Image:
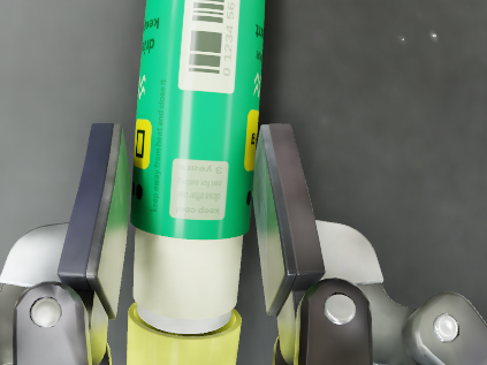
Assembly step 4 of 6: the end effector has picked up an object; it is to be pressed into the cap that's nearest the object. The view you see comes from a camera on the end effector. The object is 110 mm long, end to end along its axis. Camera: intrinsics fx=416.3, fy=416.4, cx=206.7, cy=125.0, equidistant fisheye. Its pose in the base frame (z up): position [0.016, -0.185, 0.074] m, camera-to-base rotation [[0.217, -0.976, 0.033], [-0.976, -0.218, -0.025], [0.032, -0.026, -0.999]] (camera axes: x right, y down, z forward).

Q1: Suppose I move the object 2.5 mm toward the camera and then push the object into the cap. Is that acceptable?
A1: Not yet. That move goes the wrong way. Swing the object's back end 2° away from the camera, pivoting on its leading end. Move the object 2.5 mm away from the camera. Then push it straight in.

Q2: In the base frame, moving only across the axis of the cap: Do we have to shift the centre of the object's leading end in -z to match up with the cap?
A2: yes

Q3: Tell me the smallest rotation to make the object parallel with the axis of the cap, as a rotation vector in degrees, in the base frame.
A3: [0, 2, -1]

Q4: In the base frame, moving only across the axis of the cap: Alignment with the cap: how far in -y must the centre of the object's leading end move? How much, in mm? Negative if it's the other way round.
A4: 0.3

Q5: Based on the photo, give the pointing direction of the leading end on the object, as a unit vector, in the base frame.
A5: [-0.99, -0.15, -0.03]

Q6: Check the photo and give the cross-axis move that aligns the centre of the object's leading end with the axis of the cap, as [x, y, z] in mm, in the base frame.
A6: [0.0, -0.3, -2.5]

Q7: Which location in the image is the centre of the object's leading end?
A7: [184, 313]

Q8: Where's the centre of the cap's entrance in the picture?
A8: [184, 313]

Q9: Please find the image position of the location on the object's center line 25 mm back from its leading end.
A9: [189, 223]

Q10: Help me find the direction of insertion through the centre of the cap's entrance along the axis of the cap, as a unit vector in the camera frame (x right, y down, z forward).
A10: [-0.08, 1.00, -0.04]

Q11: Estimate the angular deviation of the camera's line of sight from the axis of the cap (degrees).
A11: 66

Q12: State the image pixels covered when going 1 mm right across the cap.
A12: 3.7

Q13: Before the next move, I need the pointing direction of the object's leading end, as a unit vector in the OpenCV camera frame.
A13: [-0.07, 1.00, 0.00]

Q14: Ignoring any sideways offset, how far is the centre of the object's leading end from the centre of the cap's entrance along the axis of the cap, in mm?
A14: 1.3 mm

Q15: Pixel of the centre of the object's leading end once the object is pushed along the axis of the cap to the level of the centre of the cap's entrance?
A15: [183, 317]

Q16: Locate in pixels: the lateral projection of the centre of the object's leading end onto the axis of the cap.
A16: [185, 309]
